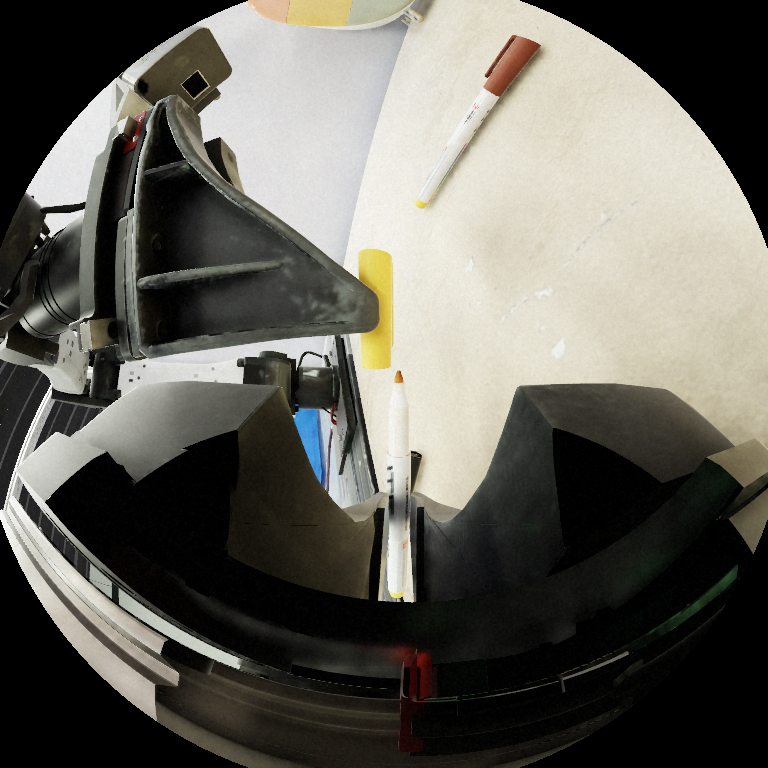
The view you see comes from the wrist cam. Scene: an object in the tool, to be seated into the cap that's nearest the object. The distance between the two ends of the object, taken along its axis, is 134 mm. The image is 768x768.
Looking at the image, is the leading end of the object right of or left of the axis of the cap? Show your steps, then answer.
Leading end at (398, 370), cap at (376, 366)
Gap along the axis ≈ 1.8 mm
Pushed straight in, it lands at (398, 365)
Its miss has a component of 22.3 px right
Scale that way ≈ 2.74 px/mm
Offset = 22.3 / 2.74 = 8.1 mm
So: right
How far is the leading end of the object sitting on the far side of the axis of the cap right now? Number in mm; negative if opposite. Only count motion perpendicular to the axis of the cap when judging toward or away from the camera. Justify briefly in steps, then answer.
Leading end at (398, 370), cap at (376, 366)
Gap along the axis ≈ 1.8 mm
Pushed straight in, it lands at (398, 365)
Its miss has a component of 0.8 px farther from the camera
Scale that way ≈ 0.53 px/mm
Offset = 0.8 / 0.53 = 1.5 mm
So: 1.5
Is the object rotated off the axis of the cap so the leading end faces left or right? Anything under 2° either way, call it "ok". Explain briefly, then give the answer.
Leading end at (398, 370)
50 mm back along its center line: (398, 484)
If it were straight, that would be at (398, 483)
The difference has a component of 0.4 px right
At about 2.31 px/mm, that's 0.4 / 2.31 = 0.2 mm
Its rear end leans asin(0.2 / 50) = 0° that way
So: ok
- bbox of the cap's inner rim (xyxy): [363, 364, 389, 369]
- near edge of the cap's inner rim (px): (376, 369)
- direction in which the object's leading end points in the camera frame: [-0.02, -0.97, -0.24]
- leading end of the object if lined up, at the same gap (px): (376, 371)
